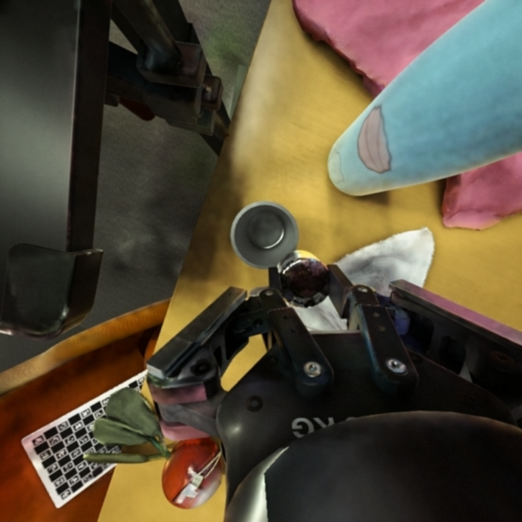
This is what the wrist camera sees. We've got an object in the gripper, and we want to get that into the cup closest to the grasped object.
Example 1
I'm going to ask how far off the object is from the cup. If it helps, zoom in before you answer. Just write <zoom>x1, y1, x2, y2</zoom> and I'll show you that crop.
<zoom>190, 160, 400, 370</zoom>
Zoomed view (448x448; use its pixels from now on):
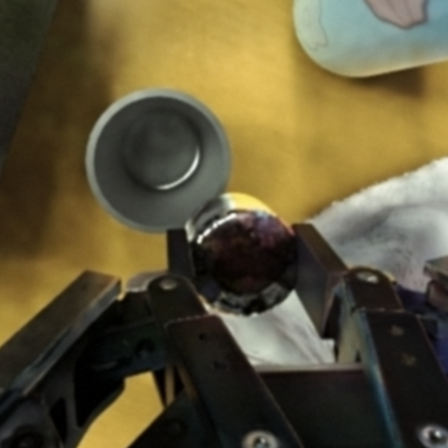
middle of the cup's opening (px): (158, 163)
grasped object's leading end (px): (231, 241)
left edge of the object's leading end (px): (182, 241)
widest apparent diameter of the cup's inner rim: 131 px
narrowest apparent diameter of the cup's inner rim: 128 px
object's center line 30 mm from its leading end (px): (244, 265)
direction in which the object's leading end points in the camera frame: [0.03, -0.21, 0.98]

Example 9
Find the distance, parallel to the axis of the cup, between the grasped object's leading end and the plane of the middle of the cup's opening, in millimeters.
Hard to tell from nearly end-on: probably 0 to 14 mm. A look from the side would help.
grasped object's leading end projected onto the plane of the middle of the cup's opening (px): (228, 234)
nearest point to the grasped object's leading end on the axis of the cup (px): (157, 166)
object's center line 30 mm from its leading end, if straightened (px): (244, 264)

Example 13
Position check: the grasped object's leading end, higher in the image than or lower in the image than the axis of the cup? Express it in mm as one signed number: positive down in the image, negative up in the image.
+28.9
